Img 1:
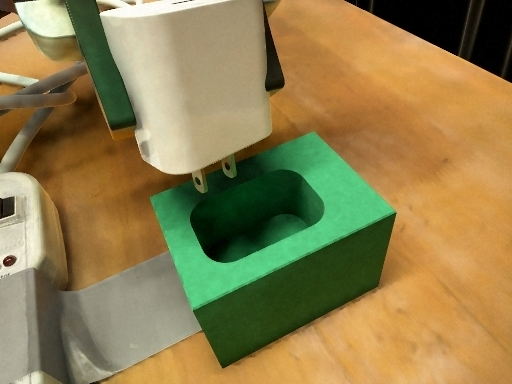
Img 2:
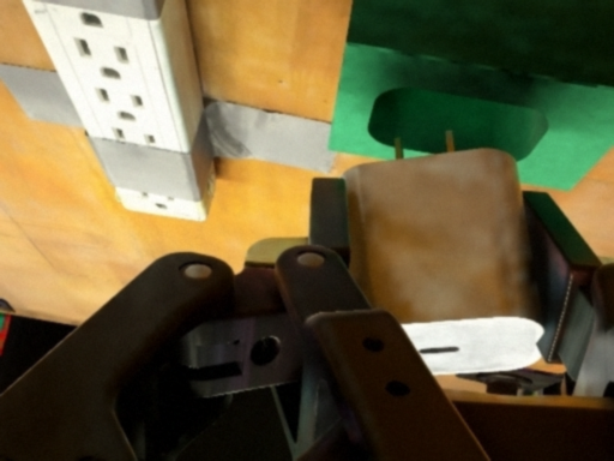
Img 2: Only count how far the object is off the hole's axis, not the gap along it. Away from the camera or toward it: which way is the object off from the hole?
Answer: toward
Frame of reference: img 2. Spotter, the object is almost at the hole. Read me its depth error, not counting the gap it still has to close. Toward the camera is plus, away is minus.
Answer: +11.8 mm
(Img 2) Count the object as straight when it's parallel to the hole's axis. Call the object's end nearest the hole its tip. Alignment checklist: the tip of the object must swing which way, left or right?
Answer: right
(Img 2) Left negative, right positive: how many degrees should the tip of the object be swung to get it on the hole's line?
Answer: 8.4°
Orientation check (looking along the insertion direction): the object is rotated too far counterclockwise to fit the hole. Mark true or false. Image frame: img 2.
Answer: True
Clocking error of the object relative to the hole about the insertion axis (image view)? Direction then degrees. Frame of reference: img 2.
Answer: CCW 18.3 deg
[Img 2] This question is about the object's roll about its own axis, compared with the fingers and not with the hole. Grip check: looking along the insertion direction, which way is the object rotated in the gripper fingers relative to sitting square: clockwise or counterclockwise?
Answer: Counterclockwise
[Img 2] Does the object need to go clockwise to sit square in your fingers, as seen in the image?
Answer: Yes
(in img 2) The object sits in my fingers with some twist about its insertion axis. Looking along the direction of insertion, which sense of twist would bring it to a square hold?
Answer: Clockwise
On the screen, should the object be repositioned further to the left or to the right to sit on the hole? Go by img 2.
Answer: It should be repositioned further to the right.
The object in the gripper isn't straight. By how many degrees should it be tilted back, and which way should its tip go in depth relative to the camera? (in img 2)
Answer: 10.6°, tip toward the camera
